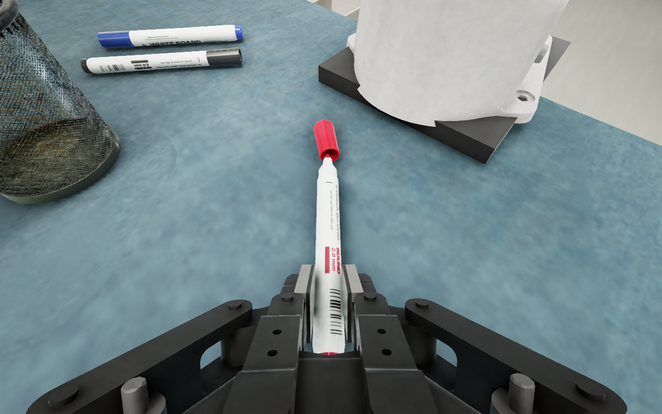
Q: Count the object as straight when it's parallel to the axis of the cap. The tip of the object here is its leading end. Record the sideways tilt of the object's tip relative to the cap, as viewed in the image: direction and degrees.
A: Right, 8°
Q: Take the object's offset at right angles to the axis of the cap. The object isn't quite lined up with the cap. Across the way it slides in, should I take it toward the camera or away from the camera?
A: away
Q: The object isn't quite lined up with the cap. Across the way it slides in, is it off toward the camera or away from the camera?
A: toward
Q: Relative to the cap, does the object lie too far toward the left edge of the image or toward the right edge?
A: It lies too far toward the left edge.
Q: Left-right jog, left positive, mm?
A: -2 mm
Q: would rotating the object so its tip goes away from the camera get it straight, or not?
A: no
